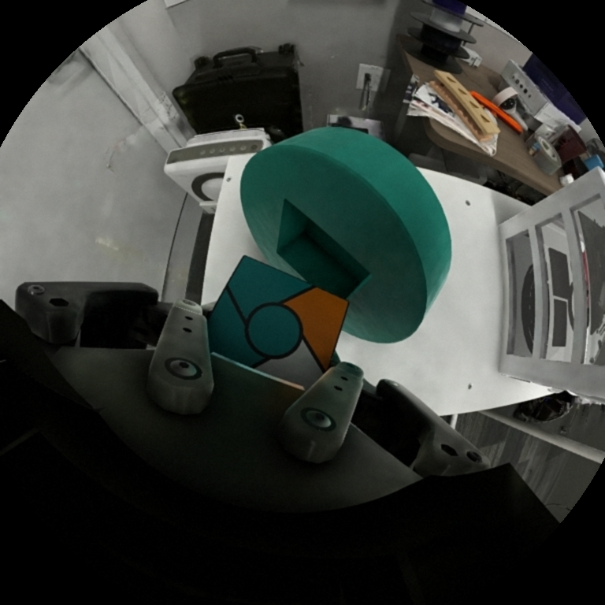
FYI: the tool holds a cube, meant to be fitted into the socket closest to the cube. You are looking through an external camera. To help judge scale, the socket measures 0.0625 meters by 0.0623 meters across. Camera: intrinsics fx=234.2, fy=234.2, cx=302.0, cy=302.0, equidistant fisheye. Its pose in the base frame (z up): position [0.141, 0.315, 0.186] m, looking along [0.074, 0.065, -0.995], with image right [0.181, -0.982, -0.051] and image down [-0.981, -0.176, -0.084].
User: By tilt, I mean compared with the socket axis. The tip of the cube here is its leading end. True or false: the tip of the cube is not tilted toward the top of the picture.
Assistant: False
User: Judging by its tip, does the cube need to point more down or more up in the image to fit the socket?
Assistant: down
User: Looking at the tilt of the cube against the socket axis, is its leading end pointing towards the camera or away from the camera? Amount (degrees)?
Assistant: Away, 9 degrees
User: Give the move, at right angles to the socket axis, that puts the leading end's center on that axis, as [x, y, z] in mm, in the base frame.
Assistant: [4.0, 3.6, 4.0]
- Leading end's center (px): (287,298)
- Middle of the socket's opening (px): (314,261)
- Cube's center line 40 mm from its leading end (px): (260,361)
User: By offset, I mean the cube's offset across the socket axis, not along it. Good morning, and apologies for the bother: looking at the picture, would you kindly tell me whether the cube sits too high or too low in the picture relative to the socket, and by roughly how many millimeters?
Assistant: Too low, by 5.9 mm
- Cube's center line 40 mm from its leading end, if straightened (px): (237,345)
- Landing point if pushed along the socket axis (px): (318,269)
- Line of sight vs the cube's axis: 66 degrees
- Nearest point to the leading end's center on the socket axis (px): (282,290)
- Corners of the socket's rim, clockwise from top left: (284,197), (373,275), (336,309), (276,252)
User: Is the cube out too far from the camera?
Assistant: Yes
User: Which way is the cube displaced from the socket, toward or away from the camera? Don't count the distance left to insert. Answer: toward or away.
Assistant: away
